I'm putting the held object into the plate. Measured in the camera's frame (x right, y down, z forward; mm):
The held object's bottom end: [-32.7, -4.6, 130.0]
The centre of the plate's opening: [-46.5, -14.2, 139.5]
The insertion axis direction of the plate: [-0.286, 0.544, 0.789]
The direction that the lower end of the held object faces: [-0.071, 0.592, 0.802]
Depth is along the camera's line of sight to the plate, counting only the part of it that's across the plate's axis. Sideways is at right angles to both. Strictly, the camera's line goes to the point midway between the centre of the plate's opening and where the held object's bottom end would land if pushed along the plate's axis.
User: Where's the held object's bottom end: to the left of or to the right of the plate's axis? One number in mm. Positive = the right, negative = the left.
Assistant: 11.3
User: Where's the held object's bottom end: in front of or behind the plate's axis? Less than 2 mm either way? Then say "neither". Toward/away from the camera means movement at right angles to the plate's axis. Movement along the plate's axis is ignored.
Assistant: In front
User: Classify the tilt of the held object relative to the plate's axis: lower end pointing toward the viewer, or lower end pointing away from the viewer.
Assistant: Toward
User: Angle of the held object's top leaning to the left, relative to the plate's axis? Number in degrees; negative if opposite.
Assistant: 12
